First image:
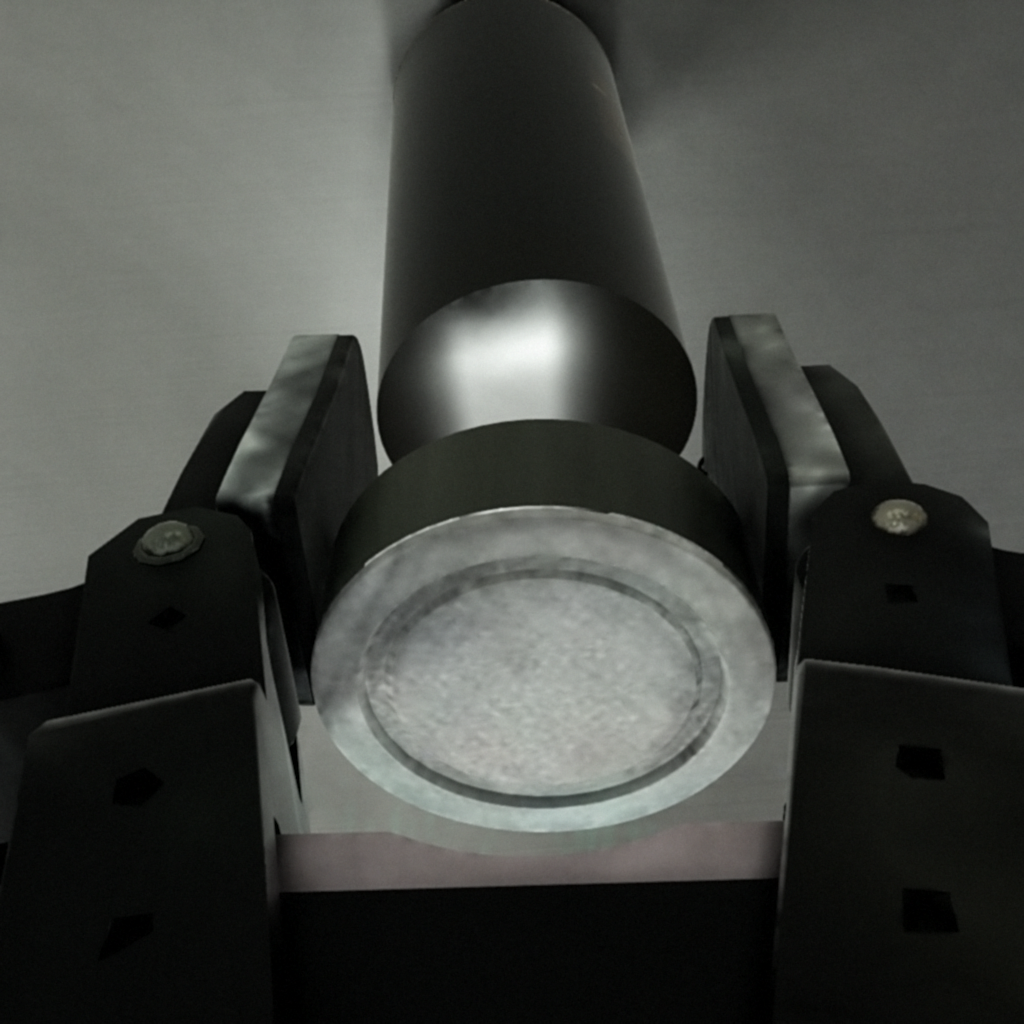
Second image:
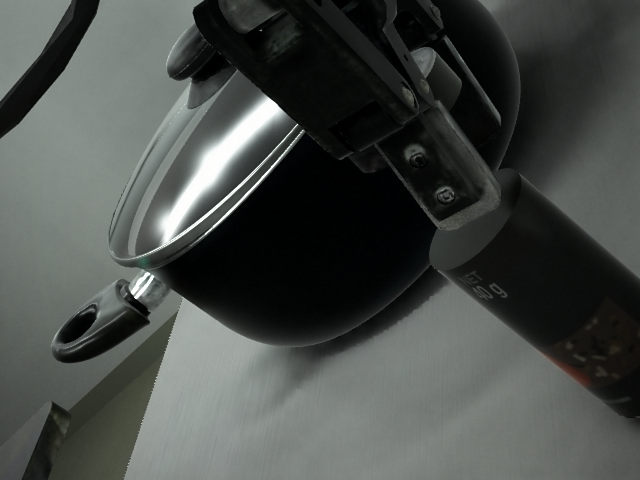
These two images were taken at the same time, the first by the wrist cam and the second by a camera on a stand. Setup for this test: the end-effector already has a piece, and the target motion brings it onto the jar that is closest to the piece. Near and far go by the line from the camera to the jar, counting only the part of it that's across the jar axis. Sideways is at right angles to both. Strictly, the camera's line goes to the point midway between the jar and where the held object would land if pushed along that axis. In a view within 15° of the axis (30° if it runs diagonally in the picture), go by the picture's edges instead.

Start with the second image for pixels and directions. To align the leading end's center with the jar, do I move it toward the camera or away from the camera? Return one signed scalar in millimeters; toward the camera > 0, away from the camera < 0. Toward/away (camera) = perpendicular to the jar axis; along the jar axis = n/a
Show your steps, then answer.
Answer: The second image: leading end at (409, 124), jar at (473, 218)
The first image: leading end at (541, 593), jar at (537, 417)
Let g be the gap along the axis, d the offset away from the second image's camera, and s the offset downward in the second image
s ≈ -9.4 mm
In the second image it looks 33.3 mm out along the axis: 0.91 g + 0.41 d + 0.01 s = 33.3
In the first image it looks -1.4 mm across the axis (right is positive): -0.93 d + 0.37 s = -1.4
Solving: g = 37.7 mm, d = -2.2 mm
=> -2.2

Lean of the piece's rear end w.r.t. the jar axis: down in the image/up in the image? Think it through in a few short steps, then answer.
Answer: Leading end at (409, 124)
10 mm back along its center line: (387, 101)
If it were straight, that would be at (385, 103)
The difference has a component of 3.7 px up in the image
At about 3.36 px/mm, that's 3.7 / 3.36 = 1.1 mm
Its rear end leans asin(1.1 / 10) = 6° that way, so its leading end points down in the image
=> Up
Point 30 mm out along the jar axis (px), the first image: (556, 597)
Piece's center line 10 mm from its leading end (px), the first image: (542, 671)
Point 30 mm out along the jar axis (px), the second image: (405, 161)
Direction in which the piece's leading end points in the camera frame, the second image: [0.68, 0.66, 0.32]
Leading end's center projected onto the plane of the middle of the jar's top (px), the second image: (495, 197)
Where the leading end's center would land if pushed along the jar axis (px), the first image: (519, 357)

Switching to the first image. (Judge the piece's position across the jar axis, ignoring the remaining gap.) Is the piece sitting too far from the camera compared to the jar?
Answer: No
